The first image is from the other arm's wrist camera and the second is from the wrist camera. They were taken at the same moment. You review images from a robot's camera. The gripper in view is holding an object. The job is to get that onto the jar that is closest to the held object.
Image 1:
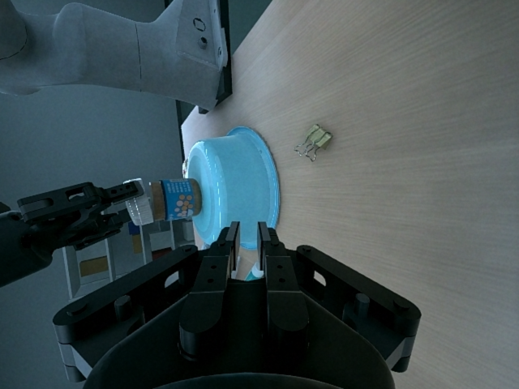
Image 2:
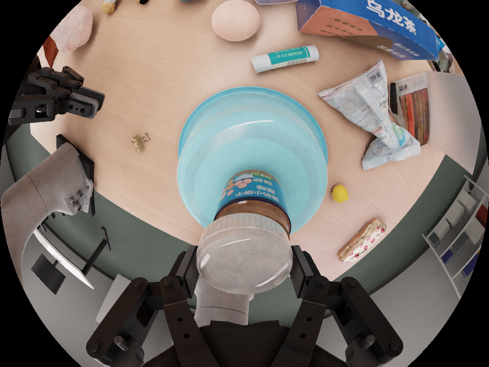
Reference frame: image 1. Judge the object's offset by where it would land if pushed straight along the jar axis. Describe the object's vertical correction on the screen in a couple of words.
Move it down
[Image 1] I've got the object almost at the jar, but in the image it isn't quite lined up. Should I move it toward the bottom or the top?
bottom
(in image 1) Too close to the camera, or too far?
Too close.
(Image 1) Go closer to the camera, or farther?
Farther.
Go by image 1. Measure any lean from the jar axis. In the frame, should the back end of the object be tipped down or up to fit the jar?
up
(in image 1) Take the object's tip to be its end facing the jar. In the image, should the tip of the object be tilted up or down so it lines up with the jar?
down
